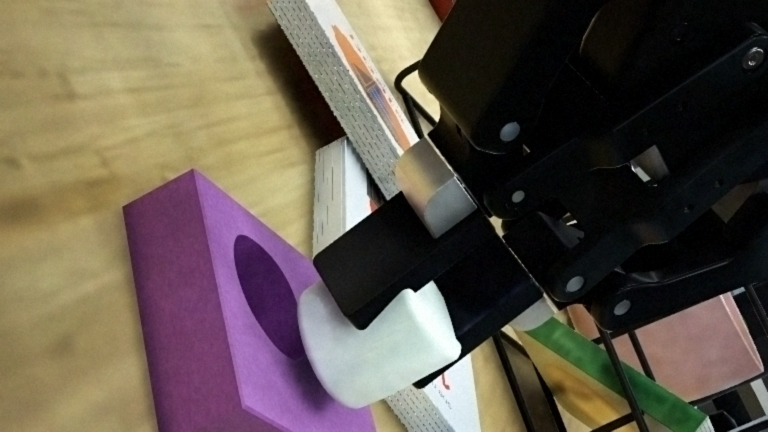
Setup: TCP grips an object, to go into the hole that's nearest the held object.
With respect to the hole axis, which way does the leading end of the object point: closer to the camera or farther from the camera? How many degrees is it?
0.6° closer
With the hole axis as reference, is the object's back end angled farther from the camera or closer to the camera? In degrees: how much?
0.6° farther
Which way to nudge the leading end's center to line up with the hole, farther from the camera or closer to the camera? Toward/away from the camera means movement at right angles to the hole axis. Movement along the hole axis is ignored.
Farther
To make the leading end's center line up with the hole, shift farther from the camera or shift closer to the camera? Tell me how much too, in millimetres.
1.8 mm farther
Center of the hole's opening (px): x=270, y=296
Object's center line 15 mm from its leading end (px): x=379, y=326
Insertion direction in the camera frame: [-0.86, 0.44, 0.25]
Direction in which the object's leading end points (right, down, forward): [-0.87, 0.44, 0.24]
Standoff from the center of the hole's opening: 6.1 mm
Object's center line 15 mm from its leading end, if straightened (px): x=378, y=326
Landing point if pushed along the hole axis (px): x=300, y=364
